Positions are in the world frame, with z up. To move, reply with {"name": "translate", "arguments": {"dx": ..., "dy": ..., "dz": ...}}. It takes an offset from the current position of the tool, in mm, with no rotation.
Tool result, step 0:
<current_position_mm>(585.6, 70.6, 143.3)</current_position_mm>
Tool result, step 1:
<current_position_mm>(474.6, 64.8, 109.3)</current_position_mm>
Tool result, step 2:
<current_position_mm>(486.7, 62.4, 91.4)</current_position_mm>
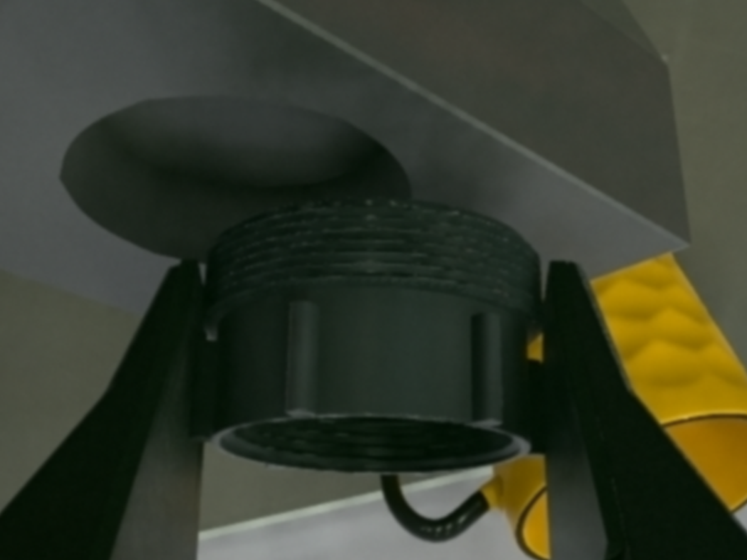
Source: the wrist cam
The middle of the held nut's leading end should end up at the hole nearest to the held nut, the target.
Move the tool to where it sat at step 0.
{"name": "translate", "arguments": {"dx": 98.9, "dy": 8.2, "dz": 51.9}}
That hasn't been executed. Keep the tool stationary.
{"name": "translate", "arguments": {"dx": 0.0, "dy": 0.0, "dz": 0.0}}
